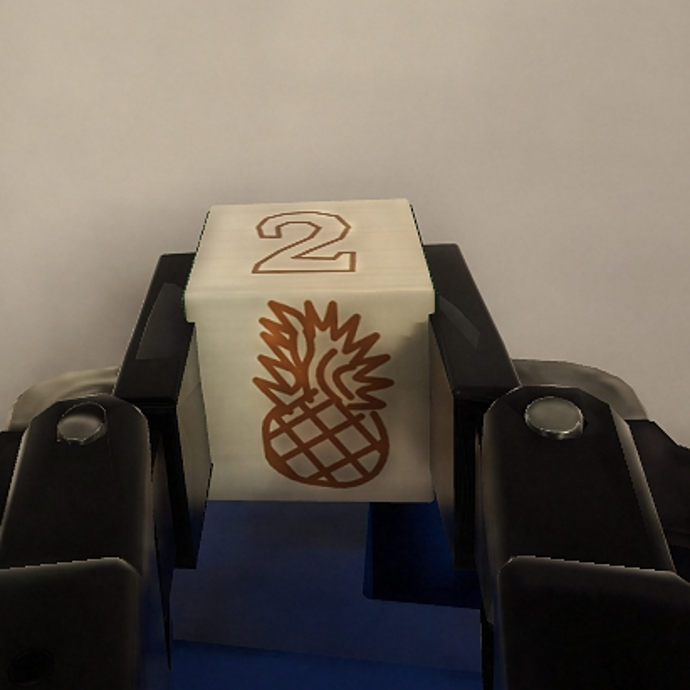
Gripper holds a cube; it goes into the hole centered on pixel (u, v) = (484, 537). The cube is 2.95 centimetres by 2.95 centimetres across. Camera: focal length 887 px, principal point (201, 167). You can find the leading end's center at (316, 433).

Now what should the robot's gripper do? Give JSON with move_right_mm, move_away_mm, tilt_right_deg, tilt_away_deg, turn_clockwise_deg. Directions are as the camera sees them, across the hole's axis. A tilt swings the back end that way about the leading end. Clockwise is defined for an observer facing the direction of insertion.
{"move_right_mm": 22.1, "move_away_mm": -5.7, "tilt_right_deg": 0, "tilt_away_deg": 10, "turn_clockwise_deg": 5}
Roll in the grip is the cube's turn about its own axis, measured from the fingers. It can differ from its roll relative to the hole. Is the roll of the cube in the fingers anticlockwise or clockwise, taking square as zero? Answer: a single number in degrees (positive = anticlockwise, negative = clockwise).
-1.2
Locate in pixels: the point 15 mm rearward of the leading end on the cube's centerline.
(312, 339)
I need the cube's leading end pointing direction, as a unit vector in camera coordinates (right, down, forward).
[0.08, 0.95, 0.31]
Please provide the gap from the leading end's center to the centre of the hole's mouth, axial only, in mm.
11 mm
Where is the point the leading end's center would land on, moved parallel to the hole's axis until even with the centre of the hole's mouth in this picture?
(318, 504)
